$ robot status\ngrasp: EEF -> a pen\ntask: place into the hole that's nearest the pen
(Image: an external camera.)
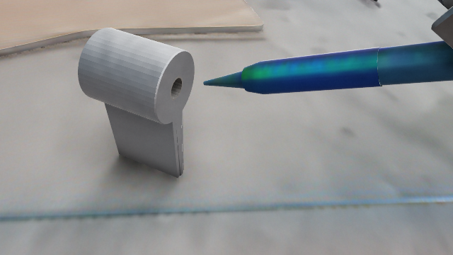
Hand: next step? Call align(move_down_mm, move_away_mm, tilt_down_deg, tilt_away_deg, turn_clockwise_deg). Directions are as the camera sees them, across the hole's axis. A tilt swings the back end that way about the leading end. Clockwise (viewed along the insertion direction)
align(5.2, 4.0, 19, 16, 0)
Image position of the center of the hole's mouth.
(176, 88)
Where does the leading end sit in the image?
(204, 83)
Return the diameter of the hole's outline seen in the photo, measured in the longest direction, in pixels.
21
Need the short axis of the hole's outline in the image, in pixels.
9
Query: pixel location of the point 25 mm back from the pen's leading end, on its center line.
(264, 77)
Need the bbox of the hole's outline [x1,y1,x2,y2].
[171, 78, 181, 98]
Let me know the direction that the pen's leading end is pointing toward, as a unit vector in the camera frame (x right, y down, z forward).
[-0.85, 0.02, 0.53]
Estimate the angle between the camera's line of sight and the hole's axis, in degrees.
65
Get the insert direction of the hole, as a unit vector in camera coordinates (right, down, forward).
[-0.91, -0.32, 0.28]
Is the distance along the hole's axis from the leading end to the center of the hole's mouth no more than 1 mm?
No
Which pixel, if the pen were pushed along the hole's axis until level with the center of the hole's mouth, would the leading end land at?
(176, 74)
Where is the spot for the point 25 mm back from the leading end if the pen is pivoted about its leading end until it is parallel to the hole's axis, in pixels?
(266, 103)
